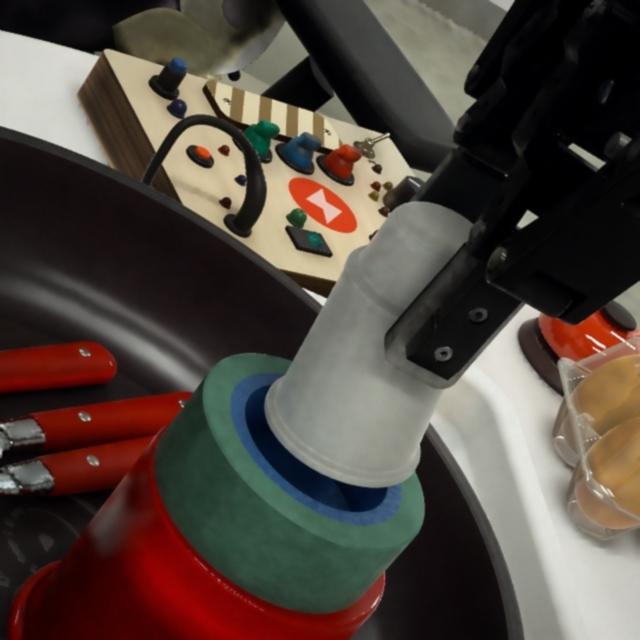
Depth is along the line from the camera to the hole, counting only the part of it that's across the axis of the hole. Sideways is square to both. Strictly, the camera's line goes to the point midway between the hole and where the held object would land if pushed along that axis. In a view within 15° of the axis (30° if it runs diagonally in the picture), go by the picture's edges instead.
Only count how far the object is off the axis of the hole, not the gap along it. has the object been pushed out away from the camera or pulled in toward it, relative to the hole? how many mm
pushed out away from the camera, 1.7 mm
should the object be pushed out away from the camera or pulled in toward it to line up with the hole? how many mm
pulled in toward the camera, 1.7 mm
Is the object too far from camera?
Yes
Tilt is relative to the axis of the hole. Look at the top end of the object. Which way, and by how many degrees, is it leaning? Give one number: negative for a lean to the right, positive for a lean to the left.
+10°
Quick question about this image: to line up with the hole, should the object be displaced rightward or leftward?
It should be displaced leftward.
